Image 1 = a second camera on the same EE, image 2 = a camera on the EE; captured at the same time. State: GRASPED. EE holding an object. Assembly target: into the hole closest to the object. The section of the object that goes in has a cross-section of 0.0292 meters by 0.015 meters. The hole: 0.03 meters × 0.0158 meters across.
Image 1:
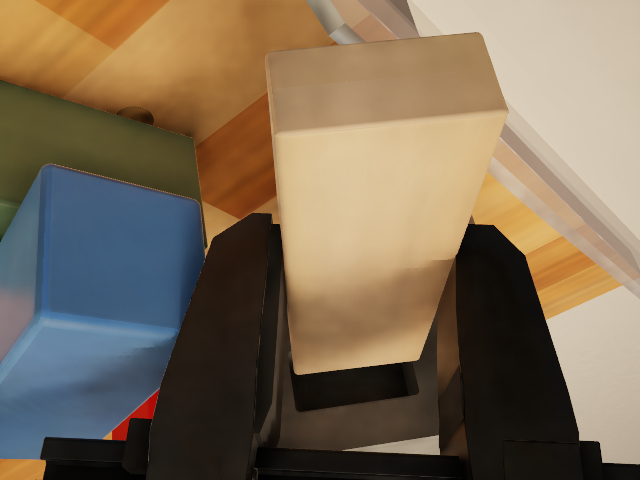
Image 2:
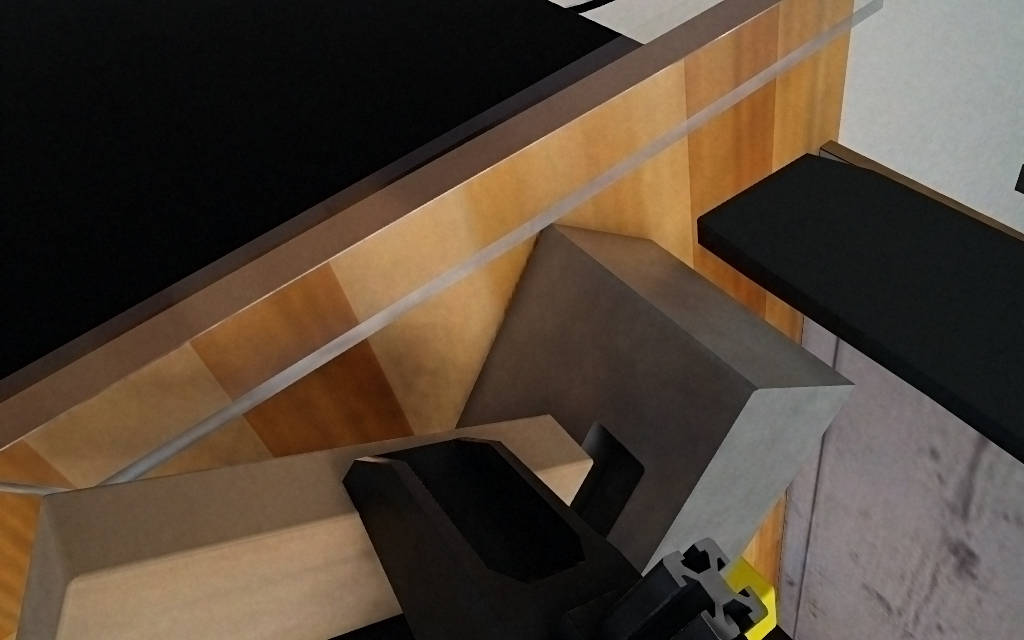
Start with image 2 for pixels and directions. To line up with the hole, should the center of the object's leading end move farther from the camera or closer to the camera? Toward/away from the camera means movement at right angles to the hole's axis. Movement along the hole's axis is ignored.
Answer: closer

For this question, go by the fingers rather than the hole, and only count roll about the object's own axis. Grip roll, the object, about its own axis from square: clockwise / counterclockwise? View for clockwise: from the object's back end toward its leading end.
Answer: counterclockwise

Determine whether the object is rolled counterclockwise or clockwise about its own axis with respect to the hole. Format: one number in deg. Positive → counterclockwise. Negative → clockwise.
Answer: -2

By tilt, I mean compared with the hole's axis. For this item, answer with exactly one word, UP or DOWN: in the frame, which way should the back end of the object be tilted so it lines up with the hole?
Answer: UP

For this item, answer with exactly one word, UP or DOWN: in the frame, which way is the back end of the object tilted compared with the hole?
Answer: DOWN

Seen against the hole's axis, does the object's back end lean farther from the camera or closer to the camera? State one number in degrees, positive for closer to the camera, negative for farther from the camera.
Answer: 0

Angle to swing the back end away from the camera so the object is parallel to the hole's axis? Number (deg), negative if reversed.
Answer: 0
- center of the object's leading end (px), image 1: (352, 339)
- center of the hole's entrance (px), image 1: (352, 372)
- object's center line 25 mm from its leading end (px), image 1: (357, 290)
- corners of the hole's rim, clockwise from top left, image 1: (287, 351), (405, 334), (420, 394), (296, 412)
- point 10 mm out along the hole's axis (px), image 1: (355, 355)
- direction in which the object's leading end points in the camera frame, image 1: [0.00, 0.52, 0.86]
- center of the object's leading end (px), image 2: (543, 491)
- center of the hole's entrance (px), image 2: (588, 499)
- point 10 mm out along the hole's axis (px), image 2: (554, 505)
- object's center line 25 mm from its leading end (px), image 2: (444, 511)
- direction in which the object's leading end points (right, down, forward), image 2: [0.73, 0.00, 0.68]
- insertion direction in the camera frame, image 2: [0.74, 0.04, 0.67]
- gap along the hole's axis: 10.1 mm
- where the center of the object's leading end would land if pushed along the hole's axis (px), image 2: (577, 485)
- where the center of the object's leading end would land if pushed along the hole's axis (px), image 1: (350, 357)

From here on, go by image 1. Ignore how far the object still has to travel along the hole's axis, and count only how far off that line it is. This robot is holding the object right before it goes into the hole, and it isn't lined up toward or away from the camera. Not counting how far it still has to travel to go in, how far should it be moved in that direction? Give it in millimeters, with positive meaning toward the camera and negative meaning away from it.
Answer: +3.9 mm

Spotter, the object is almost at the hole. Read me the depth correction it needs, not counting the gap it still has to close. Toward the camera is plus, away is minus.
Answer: +3.9 mm

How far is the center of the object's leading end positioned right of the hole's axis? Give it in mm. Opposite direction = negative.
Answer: -1.0
